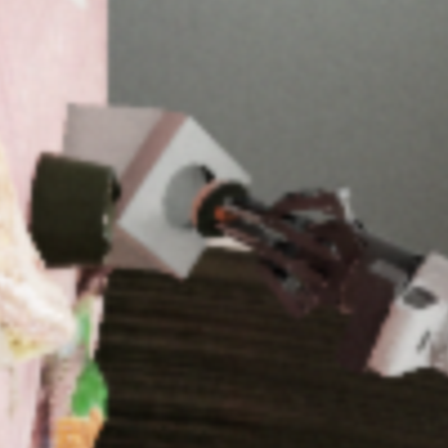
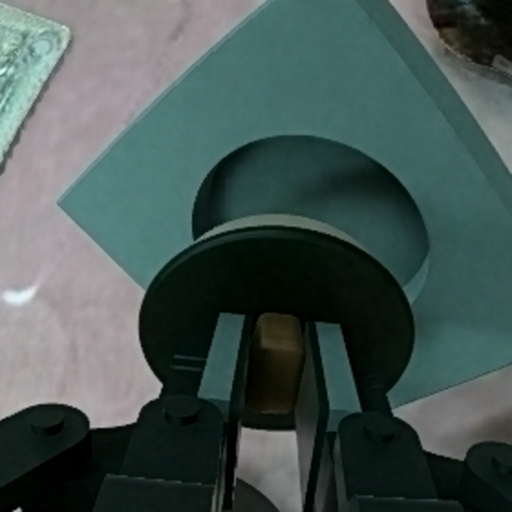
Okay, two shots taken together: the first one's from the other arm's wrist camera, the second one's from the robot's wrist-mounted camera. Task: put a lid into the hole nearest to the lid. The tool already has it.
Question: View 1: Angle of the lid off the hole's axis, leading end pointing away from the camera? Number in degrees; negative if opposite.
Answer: -5
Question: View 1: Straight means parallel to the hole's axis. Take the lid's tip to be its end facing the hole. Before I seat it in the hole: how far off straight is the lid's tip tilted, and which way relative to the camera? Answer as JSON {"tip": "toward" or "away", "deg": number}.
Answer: {"tip": "toward", "deg": 5}
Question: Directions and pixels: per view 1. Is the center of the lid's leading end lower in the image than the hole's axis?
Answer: no
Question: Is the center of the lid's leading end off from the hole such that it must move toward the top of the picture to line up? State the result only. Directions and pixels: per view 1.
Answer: no
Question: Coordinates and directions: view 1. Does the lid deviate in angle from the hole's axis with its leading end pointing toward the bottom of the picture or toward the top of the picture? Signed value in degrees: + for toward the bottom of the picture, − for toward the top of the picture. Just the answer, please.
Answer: -12
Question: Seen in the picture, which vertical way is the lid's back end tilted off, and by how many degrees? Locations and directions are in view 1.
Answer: Down, 12°
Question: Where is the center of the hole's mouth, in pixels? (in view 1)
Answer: (190, 197)
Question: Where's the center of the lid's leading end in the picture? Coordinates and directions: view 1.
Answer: (212, 203)
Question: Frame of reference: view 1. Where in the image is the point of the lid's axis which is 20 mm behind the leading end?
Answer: (228, 213)
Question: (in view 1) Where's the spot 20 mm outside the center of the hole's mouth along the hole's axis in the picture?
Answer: (206, 202)
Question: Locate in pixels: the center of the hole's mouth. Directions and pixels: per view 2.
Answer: (306, 248)
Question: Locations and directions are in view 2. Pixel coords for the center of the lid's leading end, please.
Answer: (277, 306)
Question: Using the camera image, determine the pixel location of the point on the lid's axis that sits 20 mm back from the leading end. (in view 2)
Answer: (274, 369)
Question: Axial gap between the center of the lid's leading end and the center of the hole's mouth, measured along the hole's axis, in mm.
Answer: 27 mm
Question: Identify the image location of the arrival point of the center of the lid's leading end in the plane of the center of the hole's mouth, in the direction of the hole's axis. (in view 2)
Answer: (304, 244)
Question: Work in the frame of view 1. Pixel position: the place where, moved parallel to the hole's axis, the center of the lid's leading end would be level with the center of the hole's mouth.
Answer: (191, 196)
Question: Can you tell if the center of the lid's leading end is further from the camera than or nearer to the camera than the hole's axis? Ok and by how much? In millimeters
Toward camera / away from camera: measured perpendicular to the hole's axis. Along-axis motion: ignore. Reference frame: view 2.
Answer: nearer, 1 mm
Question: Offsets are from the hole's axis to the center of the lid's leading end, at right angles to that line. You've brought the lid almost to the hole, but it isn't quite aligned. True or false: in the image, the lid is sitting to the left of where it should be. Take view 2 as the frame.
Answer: True
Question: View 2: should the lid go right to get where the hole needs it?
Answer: yes
